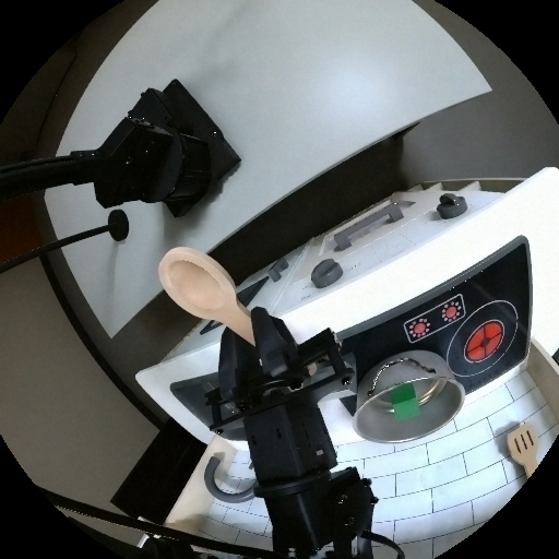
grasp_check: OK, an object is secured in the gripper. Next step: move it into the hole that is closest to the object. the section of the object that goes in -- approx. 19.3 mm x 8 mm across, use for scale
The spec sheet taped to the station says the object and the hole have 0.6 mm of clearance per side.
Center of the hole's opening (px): [320, 378]
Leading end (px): [310, 371]
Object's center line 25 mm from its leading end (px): [295, 361]
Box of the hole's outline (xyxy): [310, 371, 331, 385]
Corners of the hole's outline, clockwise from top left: [310, 376], [330, 371], [331, 380], [311, 385]
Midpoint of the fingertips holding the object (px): [250, 322]
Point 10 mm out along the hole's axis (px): [315, 375]
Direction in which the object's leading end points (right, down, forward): [0.60, 0.63, 0.49]
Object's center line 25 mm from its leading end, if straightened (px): [295, 362]
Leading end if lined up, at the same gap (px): [317, 376]
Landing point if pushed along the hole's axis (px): [314, 373]

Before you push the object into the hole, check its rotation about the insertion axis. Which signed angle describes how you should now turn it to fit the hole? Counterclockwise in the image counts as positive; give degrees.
-17°

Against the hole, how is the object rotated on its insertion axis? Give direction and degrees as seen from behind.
Anticlockwise 17°

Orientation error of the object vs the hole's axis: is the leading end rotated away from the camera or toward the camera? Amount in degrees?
3° toward

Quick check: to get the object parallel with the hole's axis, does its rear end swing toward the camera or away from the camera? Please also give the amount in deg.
3° toward

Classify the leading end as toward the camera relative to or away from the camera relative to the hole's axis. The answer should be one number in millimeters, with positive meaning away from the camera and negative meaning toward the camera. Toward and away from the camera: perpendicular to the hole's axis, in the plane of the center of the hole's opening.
9

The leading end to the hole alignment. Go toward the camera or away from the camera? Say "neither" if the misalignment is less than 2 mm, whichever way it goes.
Toward

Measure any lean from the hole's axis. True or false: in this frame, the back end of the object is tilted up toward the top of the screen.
True
